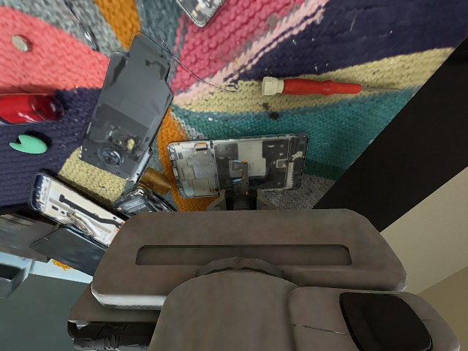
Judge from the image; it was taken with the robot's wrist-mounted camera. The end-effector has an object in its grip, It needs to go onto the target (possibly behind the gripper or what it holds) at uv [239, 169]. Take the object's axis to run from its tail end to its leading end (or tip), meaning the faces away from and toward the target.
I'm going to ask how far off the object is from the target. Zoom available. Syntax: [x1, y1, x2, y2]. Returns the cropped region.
[140, 80, 390, 330]
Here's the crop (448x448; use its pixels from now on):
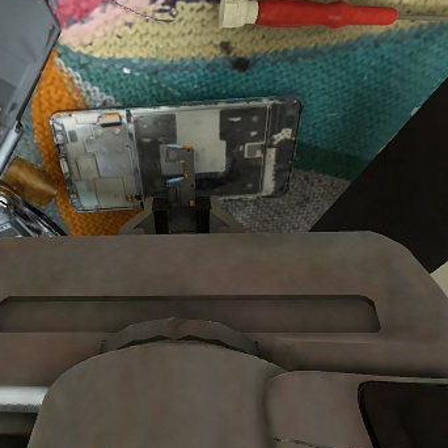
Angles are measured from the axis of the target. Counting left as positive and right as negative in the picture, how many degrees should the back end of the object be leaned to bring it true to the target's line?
-3°
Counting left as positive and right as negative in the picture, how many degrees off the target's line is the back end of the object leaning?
3°
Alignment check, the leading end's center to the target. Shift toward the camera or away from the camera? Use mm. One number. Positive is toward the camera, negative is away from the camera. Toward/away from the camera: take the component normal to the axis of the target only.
+12.8
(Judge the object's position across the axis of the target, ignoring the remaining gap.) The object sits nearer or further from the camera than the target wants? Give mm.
Further, 12.8 mm.
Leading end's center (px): (181, 192)
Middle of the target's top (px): (178, 160)
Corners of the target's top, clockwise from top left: (45, 112), (306, 95), (288, 199), (72, 213)
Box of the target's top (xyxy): [45, 95, 306, 213]
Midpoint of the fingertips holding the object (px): (182, 204)
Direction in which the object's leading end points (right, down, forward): [0.03, -0.52, 0.86]
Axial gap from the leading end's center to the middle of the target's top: 18.0 mm
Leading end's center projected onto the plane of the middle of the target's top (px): (180, 176)
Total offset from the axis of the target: 12.8 mm
